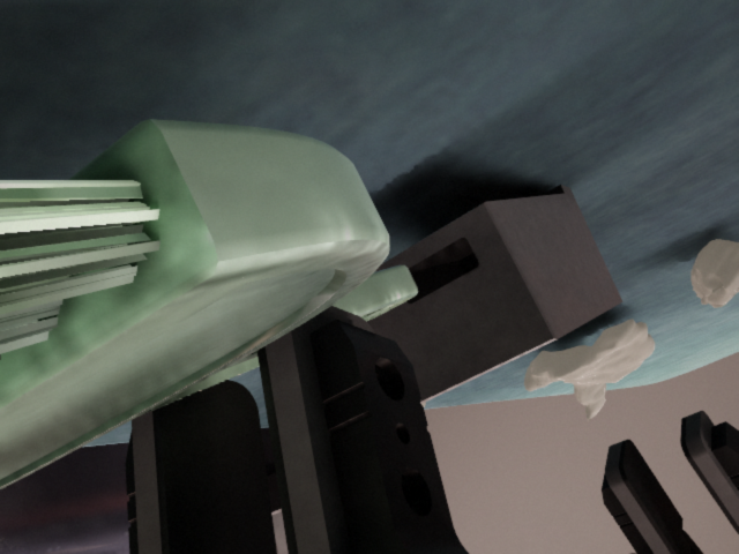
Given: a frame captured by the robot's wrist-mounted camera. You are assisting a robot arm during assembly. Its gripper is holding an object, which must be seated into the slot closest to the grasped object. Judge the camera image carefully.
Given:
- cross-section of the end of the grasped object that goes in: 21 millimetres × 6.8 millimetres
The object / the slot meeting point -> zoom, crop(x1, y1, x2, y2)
crop(210, 70, 640, 500)
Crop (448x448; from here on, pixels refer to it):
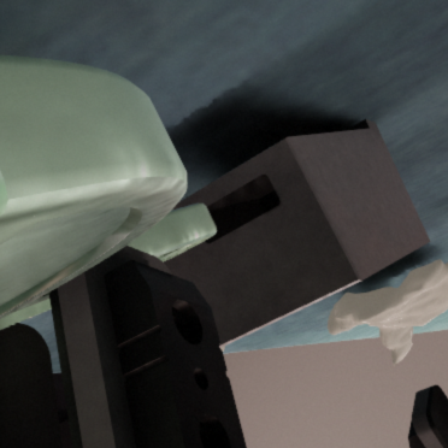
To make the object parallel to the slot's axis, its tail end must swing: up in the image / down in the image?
Up
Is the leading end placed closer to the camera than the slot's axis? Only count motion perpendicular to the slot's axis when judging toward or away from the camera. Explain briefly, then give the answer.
Leading end at (187, 231), slot at (235, 209)
Gap along the axis ≈ 26.5 mm
Pushed straight in, it lands at (243, 216)
Its miss has a component of 5.5 px closer to the camera
Scale that way ≈ 3.84 px/mm
Offset = 5.5 / 3.84 = 1.4 mm
Answer: Yes
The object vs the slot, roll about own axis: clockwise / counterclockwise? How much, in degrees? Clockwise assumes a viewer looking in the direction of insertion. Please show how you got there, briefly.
Across its leading end, its midline runs from (180, 217) to (194, 246)
Matched to the slot, that would run from (179, 217) to (195, 246)
So it's rolled about 1° clockwise
Answer: Clockwise, 1 degree
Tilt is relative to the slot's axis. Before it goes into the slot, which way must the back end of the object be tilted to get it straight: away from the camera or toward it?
The back end must be tilted 3° away from the camera.
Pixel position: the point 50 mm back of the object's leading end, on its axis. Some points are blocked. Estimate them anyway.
(48, 281)
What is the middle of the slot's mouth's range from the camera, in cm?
20.4 cm
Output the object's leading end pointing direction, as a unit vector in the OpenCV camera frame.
[0.46, -0.14, 0.88]
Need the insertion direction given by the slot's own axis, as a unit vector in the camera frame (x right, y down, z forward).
[0.51, -0.12, 0.85]
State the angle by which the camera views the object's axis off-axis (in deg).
27 degrees
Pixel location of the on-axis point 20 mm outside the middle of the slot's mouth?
(194, 220)
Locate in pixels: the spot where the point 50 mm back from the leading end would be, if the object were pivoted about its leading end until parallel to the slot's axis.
(32, 274)
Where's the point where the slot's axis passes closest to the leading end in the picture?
(179, 224)
